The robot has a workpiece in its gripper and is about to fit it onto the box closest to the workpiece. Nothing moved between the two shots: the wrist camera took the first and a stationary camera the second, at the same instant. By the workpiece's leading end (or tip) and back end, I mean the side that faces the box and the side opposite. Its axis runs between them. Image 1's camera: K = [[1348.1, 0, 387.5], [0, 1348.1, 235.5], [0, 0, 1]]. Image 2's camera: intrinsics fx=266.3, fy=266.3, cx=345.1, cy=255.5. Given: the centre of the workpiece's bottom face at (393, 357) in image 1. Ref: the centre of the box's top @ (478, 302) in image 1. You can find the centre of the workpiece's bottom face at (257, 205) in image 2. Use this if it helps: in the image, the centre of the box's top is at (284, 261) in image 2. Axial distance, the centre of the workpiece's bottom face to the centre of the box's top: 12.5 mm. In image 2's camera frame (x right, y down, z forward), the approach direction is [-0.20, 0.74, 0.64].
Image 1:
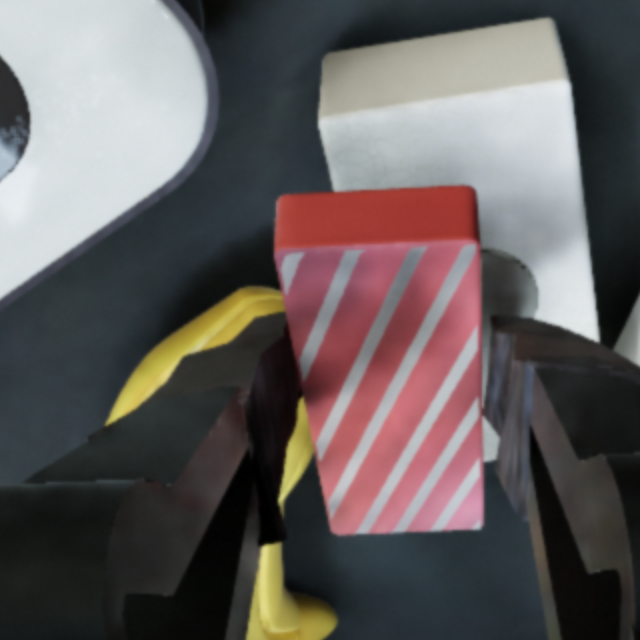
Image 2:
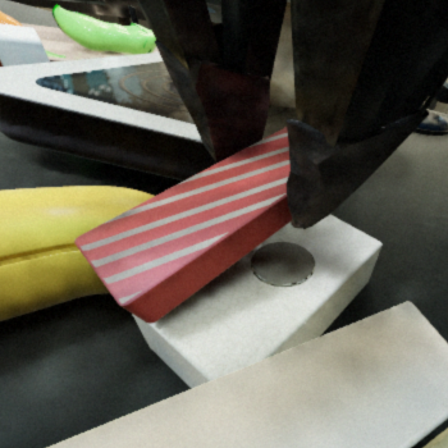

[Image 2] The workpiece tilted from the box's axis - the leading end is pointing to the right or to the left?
Right
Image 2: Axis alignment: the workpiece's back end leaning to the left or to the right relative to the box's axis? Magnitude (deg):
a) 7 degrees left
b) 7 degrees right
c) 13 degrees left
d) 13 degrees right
c
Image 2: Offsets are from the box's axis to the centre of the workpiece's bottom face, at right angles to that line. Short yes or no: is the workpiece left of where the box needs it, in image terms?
Yes
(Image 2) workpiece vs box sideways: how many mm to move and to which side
8.1 mm, right
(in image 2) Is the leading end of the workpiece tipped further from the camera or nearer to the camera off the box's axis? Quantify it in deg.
11 degrees further
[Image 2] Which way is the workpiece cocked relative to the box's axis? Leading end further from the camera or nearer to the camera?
Further
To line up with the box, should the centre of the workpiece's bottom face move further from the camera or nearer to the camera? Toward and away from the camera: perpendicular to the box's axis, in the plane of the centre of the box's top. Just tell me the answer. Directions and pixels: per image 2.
Nearer
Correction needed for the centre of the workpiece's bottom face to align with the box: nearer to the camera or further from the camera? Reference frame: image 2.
Nearer
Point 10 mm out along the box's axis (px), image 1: (482, 343)
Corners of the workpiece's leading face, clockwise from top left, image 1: (274, 192), (476, 181), (481, 479), (331, 485)
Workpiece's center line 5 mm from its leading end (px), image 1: (393, 386)
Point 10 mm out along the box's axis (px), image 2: (286, 235)
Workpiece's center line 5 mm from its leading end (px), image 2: (252, 191)
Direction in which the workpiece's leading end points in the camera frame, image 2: [0.00, 0.59, 0.81]
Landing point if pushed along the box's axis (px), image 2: (257, 239)
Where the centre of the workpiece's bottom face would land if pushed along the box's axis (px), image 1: (392, 305)
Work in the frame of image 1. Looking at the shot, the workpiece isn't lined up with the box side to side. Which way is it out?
Left
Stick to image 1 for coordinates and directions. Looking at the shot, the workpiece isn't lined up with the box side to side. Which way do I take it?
Right
